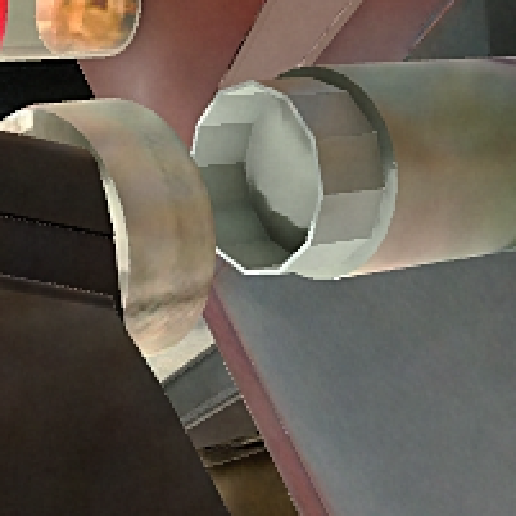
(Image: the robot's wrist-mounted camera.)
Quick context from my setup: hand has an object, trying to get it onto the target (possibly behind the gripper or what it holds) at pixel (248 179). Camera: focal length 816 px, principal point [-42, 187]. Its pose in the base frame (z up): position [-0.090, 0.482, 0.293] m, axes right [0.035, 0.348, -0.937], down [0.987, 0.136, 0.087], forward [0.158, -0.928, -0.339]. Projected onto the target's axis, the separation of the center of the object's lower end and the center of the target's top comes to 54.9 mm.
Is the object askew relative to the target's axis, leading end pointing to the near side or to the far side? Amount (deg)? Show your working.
If it were straight, the object would be seen about 60° from end-on
It's seen about 48° from end-on
Its back end leans 60 - 48 = 12° to the near side, so its leading end points to the far side
Answer: 12° to the far side
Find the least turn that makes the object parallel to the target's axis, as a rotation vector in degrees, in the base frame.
[12, 1, 0]
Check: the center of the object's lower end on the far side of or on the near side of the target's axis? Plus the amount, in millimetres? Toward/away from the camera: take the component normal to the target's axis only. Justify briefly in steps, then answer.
Leading end at [112, 228], target at [248, 179]
Gap along the axis ≈ 54.9 mm
Pushed straight on, it lands at [297, 206]
Its miss has a component of 45.5 px to the near side
Scale that way ≈ 2.58 px/mm
Offset = 45.5 / 2.58 = 17.6 mm
Answer: 17.6 mm to the near side
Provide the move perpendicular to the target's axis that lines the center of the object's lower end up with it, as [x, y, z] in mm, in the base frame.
[-4.6, -19.0, 0.0]
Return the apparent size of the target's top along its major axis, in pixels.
195
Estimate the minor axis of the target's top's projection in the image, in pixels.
131
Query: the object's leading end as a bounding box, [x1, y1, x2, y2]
[33, 97, 215, 357]
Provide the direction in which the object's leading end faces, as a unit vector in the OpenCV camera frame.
[0.85, -0.10, 0.52]
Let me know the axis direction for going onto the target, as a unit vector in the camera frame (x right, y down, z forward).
[0.94, -0.09, 0.34]
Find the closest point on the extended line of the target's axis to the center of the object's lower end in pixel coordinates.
[74, 197]
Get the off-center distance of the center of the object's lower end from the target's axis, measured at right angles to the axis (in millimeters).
19.6
